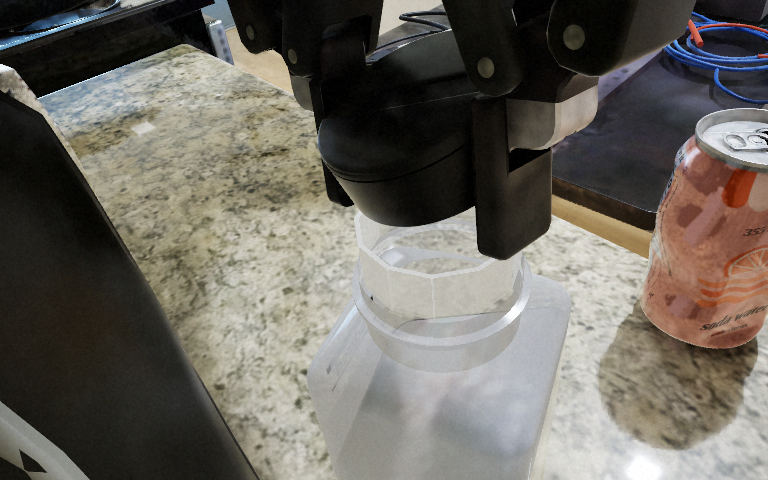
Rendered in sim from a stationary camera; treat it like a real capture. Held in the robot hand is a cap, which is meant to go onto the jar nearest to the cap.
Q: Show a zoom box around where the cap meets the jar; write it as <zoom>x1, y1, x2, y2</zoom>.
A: <zoom>250, 20, 560, 330</zoom>
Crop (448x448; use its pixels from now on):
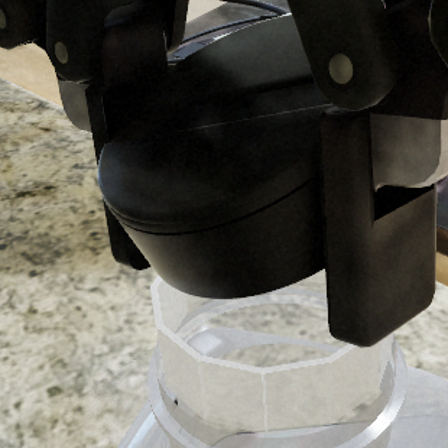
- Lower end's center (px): (274, 192)
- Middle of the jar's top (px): (270, 287)
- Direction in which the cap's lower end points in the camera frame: [0.45, 0.63, 0.63]
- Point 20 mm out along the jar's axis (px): (266, 199)
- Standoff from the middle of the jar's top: 16.4 mm
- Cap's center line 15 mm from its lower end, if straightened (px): (271, 119)
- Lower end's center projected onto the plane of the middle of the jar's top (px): (277, 262)
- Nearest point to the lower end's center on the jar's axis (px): (266, 216)
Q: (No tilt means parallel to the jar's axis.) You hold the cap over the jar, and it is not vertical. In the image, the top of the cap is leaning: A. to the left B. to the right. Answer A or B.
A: A
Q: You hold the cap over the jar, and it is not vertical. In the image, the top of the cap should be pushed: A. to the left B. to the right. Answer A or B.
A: B
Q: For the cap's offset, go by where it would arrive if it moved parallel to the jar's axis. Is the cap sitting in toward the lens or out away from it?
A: out
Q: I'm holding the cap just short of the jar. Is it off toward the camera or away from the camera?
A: It's off away from the camera.
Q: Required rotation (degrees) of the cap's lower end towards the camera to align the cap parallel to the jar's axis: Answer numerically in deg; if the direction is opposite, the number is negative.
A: 5.4
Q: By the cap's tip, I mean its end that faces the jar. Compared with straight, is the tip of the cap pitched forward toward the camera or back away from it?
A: The tip is pitched back away from the camera.
